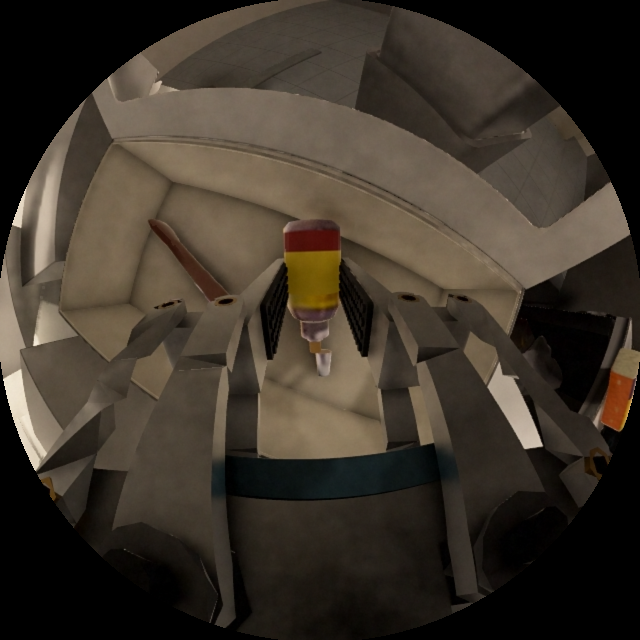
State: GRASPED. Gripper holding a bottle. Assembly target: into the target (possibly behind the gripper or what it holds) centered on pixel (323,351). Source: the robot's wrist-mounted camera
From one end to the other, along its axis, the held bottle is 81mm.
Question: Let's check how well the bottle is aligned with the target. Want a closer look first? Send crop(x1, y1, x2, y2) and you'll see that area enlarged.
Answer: crop(270, 280, 370, 380)
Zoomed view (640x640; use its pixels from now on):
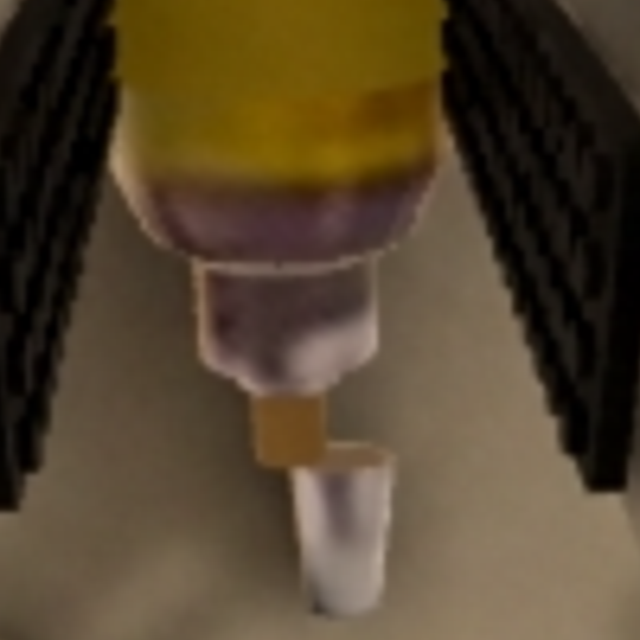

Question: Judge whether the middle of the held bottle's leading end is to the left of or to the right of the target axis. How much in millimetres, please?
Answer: Left, 5.1 mm

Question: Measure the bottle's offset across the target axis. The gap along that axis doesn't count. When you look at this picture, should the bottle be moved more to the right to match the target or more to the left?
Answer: right

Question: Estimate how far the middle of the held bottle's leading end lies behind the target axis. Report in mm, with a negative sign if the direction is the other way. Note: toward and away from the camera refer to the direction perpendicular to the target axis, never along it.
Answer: -0.2

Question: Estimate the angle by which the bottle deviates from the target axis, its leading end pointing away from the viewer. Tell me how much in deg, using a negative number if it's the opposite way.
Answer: 10

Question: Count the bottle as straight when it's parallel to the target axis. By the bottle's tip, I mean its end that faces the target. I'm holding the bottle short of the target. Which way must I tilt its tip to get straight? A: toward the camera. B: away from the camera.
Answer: A

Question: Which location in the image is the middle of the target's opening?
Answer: (341, 458)

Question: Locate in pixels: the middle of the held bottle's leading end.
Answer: (291, 452)

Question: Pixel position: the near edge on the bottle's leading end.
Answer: (291, 469)

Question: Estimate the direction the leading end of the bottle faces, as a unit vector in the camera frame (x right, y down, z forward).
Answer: [0.02, 0.94, 0.33]

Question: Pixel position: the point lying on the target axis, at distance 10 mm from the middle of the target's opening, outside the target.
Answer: (340, 364)

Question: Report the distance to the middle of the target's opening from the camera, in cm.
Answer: 14.7 cm

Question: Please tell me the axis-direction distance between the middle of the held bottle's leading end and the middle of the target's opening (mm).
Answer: 0.8 mm

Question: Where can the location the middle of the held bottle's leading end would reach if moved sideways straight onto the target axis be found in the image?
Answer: (341, 451)

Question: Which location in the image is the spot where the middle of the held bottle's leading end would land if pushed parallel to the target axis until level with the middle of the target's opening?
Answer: (291, 460)
